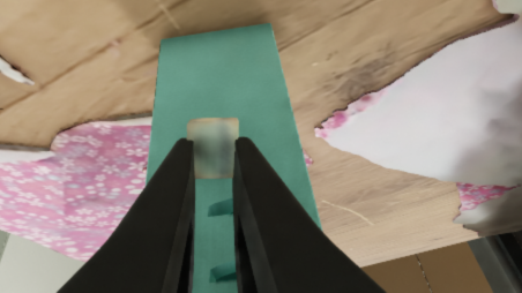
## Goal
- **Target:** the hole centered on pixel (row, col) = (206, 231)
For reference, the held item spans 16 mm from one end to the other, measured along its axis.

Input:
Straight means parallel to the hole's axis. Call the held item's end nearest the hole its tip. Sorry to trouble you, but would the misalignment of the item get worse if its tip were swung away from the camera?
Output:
No

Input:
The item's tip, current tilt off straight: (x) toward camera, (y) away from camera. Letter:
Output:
x

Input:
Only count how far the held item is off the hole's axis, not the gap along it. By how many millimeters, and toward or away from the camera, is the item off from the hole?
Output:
9.5 mm toward the camera.

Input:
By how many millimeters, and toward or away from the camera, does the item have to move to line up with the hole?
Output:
9.5 mm away from the camera.

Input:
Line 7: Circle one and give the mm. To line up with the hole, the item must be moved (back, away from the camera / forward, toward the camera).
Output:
Back, away from the camera, 9.5 mm

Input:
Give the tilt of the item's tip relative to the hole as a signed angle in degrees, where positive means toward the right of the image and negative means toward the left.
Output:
-12°

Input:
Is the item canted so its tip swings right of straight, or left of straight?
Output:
Left

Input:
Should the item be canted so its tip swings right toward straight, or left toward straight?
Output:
Right
